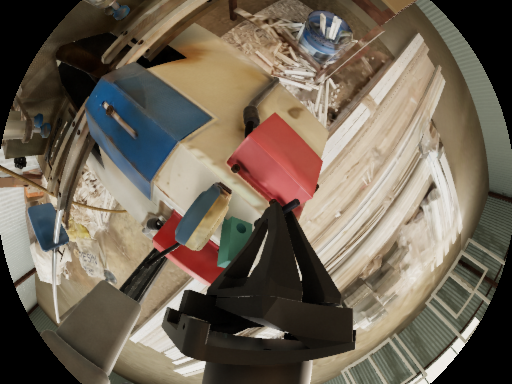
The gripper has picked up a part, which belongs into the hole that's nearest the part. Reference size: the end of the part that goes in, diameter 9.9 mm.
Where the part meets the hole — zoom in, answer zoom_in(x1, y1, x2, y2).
zoom_in(200, 180, 300, 280)
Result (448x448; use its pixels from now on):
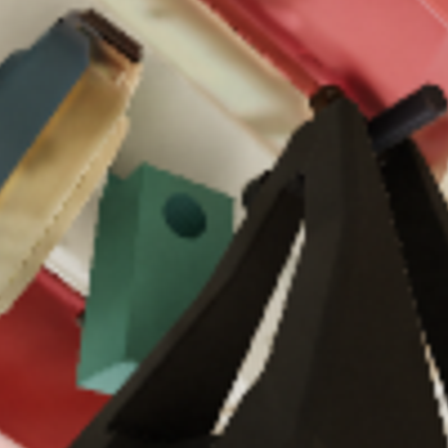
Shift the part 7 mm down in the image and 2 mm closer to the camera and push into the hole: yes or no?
No. That move goes the wrong way. Tilt the part's rear end 3° up in the image and 5° farther from the camera, pivoting on its leading end. Shift the part 7 mm up in the image and 2 mm closer to the camera. Then slide it straight in.
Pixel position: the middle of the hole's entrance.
(184, 216)
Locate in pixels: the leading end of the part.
(261, 202)
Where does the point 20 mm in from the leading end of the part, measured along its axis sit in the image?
(325, 165)
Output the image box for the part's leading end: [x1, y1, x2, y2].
[240, 179, 282, 226]
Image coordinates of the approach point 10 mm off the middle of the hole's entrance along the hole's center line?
(210, 196)
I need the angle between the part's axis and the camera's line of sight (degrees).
41
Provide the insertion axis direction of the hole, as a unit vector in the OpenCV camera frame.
[-0.58, 0.53, 0.62]
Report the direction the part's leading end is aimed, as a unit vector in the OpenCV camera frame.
[-0.56, 0.47, 0.69]
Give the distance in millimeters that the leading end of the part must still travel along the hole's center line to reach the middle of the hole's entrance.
19 mm
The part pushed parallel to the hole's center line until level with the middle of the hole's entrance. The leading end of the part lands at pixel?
(210, 238)
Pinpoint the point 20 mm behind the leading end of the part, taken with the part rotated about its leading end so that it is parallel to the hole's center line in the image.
(326, 156)
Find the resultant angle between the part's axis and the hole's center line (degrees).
5
